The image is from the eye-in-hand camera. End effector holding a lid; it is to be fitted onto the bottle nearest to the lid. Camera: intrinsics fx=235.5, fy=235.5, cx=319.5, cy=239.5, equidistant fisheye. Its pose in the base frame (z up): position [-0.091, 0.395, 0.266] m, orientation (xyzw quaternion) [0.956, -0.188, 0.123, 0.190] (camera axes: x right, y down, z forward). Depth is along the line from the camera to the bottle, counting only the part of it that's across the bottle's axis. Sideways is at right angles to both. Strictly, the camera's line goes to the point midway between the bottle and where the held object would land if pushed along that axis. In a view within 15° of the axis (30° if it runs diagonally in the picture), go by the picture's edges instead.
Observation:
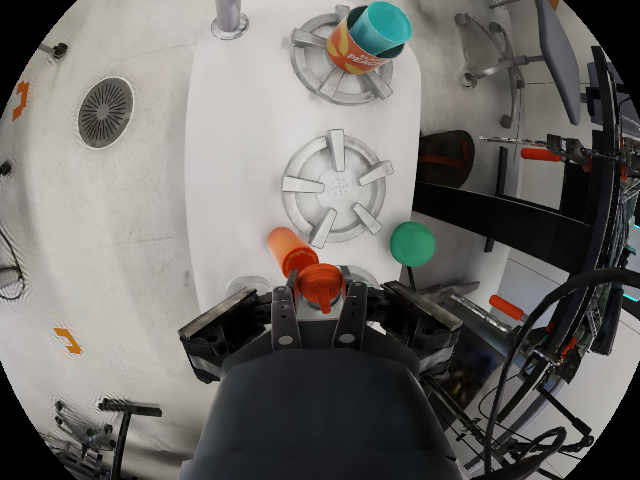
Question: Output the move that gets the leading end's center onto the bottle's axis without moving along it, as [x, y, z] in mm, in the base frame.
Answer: [-6.6, -0.6, 0.0]

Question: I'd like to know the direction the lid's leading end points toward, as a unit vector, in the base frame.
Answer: [0.29, 0.21, -0.93]

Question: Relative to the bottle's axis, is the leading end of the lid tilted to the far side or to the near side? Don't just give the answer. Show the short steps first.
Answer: Leading end at [319, 279]
30 mm back along its center line: [323, 311]
If it were straight, that would be at [333, 300]
The difference has a component of 5.7 px to the far side
At about 1.14 px/mm, that's 5.7 / 1.14 = 5.0 mm
Its back end leans asin(5.0 / 30) = 10° that way, so its leading end points to the near side
Answer: near side

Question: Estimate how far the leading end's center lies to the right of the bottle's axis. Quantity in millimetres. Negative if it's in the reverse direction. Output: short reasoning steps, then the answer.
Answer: Leading end at [319, 279], bottle at [302, 267]
Gap along the axis ≈ 30.9 mm
Pushed straight on, it lands at [308, 263]
Its miss has a component of 7.6 px right
Scale that way ≈ 1.14 px/mm
Offset = 7.6 / 1.14 = 6.7 mm
Answer: 6.7

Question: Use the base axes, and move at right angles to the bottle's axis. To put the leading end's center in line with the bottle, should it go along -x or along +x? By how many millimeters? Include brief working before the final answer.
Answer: Move right ≈ -6.6 mm, along [0.99, 0.13, 0.00]
Move to the far side ≈ -0.3 mm, along [0.13, -0.99, 0.00]
x: -6.6 × 0.99 + -0.3 × 0.13 = -6.6 mm
Answer: -x, 6.6 mm

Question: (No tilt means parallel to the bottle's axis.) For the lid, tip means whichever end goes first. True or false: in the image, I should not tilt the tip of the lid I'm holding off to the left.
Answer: False

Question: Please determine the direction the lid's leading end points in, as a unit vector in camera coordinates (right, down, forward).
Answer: [-0.09, -0.59, 0.80]
